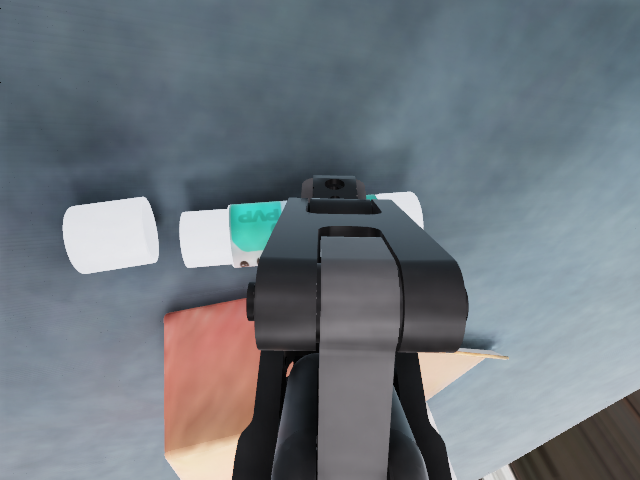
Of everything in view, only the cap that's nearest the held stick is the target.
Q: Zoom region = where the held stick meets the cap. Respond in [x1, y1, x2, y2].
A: [120, 120, 320, 320]
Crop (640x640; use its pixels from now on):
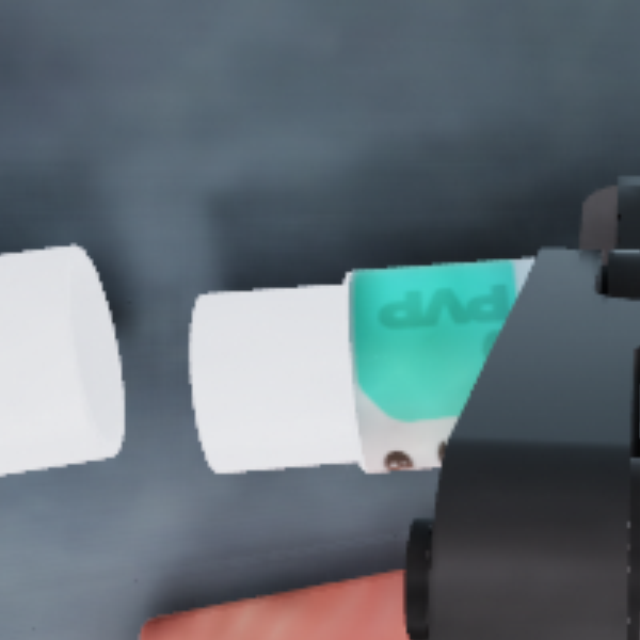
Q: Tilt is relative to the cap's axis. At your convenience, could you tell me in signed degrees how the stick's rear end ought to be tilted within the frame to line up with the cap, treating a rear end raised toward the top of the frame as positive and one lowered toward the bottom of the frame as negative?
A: +4°
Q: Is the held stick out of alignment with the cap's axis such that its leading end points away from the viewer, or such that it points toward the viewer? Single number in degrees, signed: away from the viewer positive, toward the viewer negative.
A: +4
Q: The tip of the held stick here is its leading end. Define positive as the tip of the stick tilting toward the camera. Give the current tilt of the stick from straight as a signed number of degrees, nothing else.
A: -4
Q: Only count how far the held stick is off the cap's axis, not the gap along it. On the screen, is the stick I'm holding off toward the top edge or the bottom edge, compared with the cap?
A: bottom
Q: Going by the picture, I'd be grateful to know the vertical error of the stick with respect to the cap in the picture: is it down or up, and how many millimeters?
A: Down, 5.5 mm
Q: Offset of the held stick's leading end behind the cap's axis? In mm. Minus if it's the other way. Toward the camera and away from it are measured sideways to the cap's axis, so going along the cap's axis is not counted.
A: +1.4
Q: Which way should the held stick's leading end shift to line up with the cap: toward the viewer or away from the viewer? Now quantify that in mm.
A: toward, 1.4 mm
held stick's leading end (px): (210, 383)
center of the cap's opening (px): (97, 351)
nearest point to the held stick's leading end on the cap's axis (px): (201, 336)
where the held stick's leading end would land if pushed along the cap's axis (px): (108, 399)
